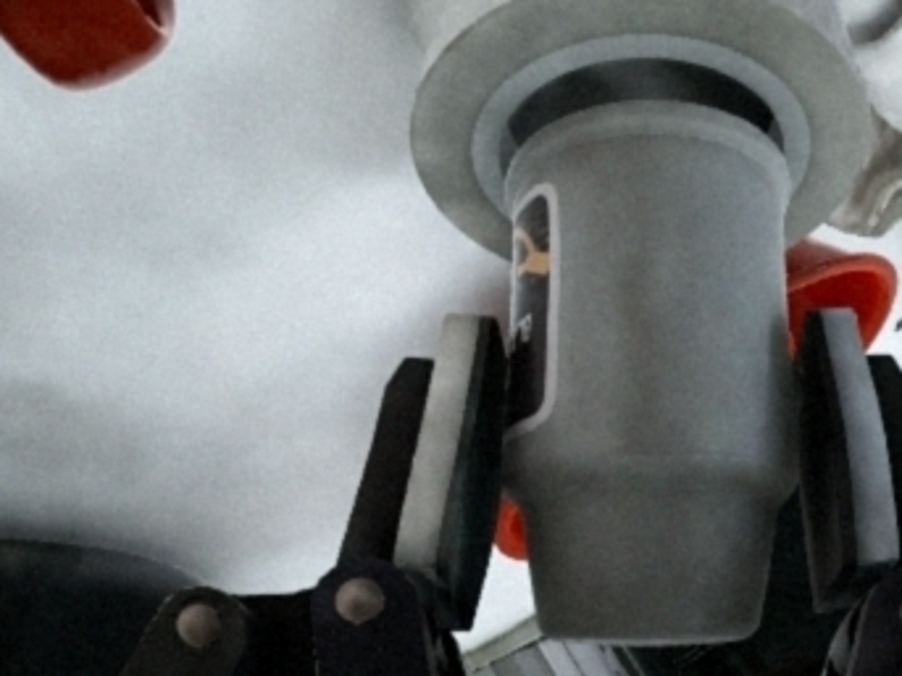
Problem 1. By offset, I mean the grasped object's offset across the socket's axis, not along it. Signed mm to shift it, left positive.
0.8 mm
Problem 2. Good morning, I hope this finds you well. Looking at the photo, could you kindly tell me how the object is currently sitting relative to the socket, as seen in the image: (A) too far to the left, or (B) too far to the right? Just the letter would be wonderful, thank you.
B
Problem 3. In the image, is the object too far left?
No
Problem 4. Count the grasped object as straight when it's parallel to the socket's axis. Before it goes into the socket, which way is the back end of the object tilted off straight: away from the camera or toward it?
The back end is tilted 5° away from the camera.
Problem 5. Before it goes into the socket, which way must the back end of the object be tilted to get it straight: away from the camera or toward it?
The back end must be tilted 5° toward the camera.
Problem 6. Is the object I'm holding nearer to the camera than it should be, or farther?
It's farther than it should be.
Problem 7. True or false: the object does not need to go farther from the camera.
True
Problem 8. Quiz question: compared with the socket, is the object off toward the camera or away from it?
Away from it
